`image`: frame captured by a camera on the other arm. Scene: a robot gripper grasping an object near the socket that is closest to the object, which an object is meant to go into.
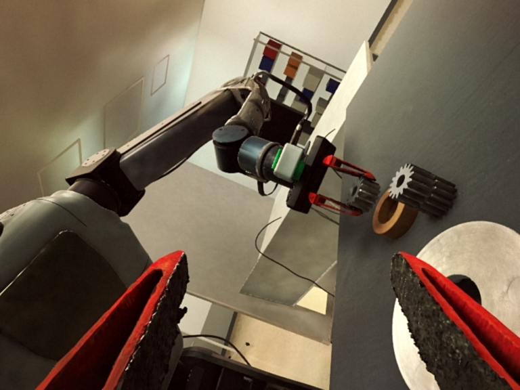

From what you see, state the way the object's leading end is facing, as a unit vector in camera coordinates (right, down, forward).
[0.92, 0.38, 0.05]
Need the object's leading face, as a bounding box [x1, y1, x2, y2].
[363, 183, 380, 213]
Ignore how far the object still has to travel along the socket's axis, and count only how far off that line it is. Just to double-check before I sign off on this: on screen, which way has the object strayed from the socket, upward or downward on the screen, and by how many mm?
Upward, 3.3 mm
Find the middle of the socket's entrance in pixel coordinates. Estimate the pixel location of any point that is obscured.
[387, 208]
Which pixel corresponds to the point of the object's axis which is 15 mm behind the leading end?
[361, 194]
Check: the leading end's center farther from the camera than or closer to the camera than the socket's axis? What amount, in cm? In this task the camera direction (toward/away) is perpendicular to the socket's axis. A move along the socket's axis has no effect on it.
Can't tell exactly from this view: probably between 0.20 cm closer and 1.10 cm farther. I'd look again from closer, or from another side.
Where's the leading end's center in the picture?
[371, 198]
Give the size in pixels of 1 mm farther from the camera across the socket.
0.3
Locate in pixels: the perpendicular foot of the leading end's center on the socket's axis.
[371, 201]
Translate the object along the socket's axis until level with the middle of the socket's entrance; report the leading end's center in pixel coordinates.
[388, 205]
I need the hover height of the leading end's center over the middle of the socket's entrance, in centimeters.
2.44
